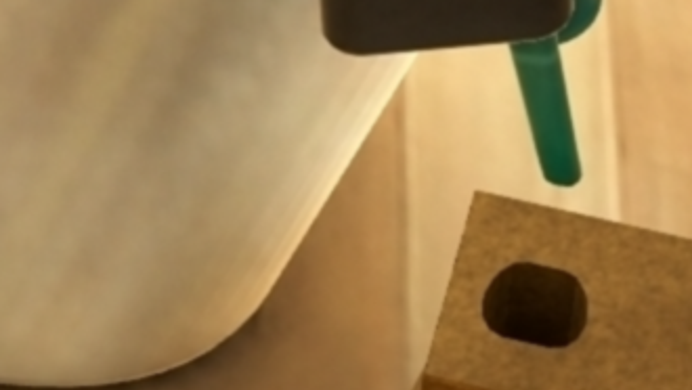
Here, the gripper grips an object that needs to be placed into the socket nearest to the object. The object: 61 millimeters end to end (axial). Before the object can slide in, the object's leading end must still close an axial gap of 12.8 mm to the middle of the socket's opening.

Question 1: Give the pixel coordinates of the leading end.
(564, 180)

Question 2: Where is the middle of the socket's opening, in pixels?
(536, 304)

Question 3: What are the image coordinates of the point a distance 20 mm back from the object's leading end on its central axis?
(539, 63)

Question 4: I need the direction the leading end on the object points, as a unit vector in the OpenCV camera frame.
[0.13, 0.54, 0.83]

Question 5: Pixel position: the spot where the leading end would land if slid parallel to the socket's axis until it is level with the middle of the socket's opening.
(554, 256)

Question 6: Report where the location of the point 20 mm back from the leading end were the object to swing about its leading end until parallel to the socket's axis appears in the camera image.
(581, 56)

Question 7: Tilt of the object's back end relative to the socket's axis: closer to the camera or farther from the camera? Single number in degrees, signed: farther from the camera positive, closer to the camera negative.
-3

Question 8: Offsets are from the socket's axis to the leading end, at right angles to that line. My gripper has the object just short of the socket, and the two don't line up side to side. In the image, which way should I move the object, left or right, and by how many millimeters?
Left, 1.0 mm

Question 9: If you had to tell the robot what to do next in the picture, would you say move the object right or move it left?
I'd say move it left.

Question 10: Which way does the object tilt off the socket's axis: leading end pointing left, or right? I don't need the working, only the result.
Right

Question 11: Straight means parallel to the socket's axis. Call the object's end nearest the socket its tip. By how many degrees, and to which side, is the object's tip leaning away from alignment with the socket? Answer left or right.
10 degrees, right

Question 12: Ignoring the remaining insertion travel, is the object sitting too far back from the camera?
Yes.

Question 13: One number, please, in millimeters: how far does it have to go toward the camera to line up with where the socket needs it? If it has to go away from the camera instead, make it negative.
+5.5 mm
